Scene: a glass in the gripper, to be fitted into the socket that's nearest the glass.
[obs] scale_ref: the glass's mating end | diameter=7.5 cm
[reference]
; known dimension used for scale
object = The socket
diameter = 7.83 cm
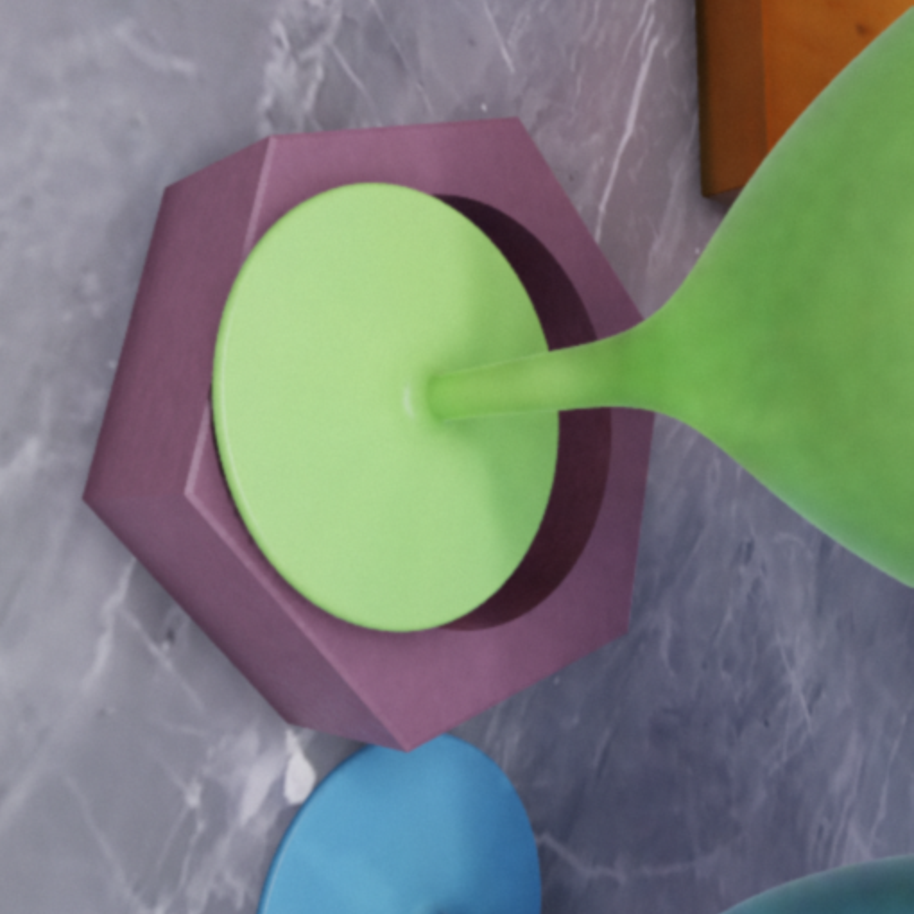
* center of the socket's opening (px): [469, 408]
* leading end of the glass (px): [401, 403]
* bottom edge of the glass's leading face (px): [431, 626]
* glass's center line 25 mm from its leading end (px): [510, 387]
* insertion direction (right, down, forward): [-0.61, 0.10, 0.79]
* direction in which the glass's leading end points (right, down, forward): [-0.61, 0.11, 0.78]
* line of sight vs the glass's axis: 42°
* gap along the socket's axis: 2 mm
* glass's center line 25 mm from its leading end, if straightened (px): [509, 389]
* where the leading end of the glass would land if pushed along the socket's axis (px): [392, 404]
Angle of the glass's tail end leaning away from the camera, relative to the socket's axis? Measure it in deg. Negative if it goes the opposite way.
1
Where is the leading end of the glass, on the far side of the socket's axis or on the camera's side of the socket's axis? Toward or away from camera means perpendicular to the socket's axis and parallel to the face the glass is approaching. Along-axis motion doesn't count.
camera's side
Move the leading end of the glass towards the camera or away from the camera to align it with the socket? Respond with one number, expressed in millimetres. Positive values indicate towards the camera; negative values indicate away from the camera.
-18
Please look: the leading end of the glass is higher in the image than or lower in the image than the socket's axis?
higher
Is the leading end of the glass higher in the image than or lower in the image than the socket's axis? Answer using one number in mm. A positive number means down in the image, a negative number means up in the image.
-2
